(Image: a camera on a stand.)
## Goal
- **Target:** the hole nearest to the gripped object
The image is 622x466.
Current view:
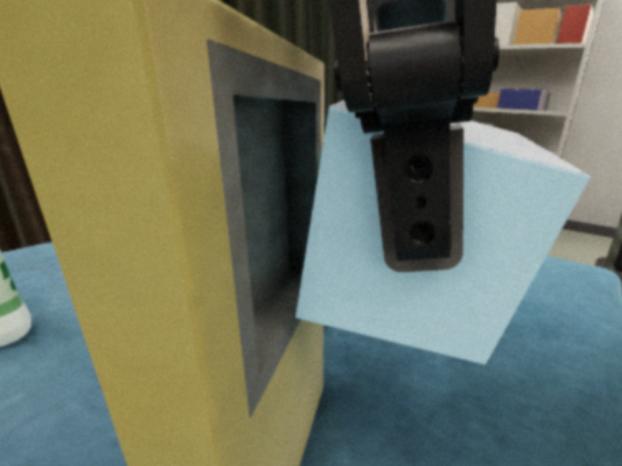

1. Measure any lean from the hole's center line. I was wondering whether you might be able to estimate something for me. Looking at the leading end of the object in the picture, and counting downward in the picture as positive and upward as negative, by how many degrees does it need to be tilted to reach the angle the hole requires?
+10°
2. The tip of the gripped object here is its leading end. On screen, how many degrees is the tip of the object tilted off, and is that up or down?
10°, up
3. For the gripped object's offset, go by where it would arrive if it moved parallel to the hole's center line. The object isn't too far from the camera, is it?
Yes, it is.
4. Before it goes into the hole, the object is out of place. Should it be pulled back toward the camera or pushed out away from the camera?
Pulled back
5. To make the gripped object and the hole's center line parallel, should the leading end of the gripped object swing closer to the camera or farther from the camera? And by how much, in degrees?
farther, 4°
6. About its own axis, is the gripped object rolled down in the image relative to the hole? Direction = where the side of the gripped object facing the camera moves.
yes
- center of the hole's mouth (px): [291, 219]
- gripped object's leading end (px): [330, 194]
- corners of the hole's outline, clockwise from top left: [232, 94], [316, 102], [317, 272], [259, 376]
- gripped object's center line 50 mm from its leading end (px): [455, 226]
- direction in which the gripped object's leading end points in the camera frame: [-0.97, -0.25, -0.03]
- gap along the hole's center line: 10 mm
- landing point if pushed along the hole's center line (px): [305, 192]
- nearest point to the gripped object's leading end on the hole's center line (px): [320, 221]
